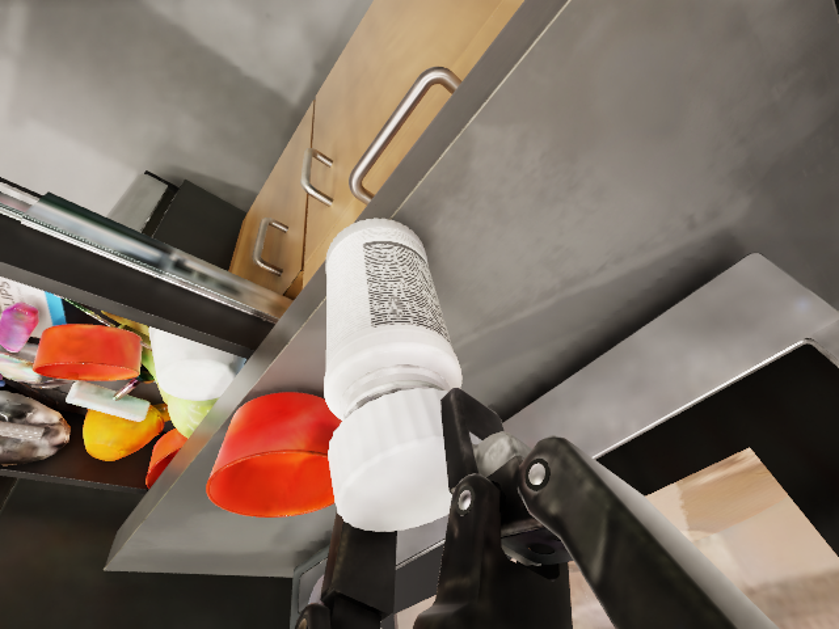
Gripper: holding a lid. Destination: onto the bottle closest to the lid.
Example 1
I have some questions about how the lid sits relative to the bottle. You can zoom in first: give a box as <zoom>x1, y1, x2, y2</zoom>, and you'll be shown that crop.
<zoom>300, 340, 530, 570</zoom>
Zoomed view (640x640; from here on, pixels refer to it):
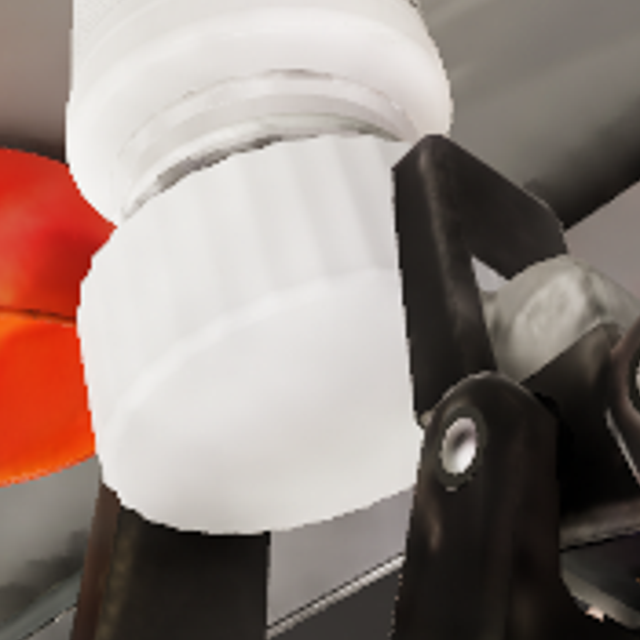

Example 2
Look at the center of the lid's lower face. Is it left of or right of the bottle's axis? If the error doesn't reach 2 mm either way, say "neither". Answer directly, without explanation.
neither

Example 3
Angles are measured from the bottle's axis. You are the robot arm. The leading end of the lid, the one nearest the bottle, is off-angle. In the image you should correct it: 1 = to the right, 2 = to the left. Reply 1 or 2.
1

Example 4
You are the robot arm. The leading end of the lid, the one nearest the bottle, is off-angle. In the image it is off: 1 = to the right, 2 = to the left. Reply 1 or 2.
2

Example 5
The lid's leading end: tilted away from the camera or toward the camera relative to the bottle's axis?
away

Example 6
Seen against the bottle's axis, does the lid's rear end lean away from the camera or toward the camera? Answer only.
toward
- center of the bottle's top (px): (276, 235)
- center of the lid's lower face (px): (287, 277)
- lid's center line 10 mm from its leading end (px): (307, 347)
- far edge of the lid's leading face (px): (304, 384)
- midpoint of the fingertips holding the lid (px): (323, 300)
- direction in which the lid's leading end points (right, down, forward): [-0.27, -0.59, 0.76]
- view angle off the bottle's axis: 59 degrees
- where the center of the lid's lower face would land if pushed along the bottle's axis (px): (280, 236)
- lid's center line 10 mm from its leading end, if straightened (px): (298, 353)
